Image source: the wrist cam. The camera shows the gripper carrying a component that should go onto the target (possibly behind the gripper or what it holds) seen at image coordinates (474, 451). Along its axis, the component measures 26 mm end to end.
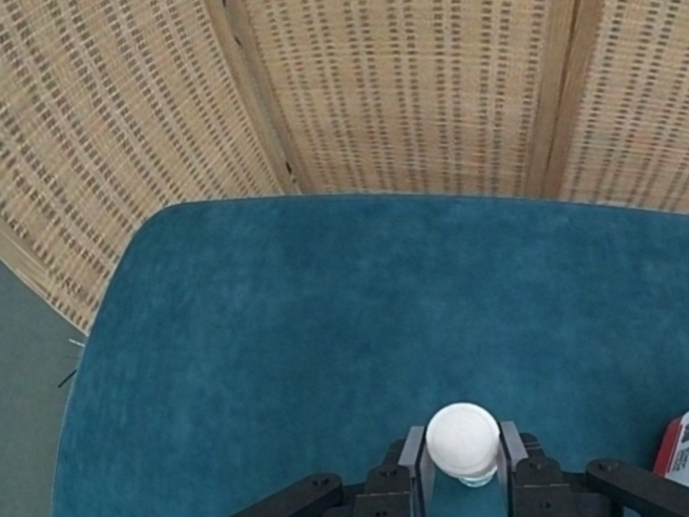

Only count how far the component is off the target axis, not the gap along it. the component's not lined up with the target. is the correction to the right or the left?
to the right
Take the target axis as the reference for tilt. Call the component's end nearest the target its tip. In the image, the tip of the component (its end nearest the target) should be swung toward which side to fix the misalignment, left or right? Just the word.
right
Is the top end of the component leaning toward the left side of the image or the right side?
Right side
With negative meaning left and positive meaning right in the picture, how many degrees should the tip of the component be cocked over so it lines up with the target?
2°
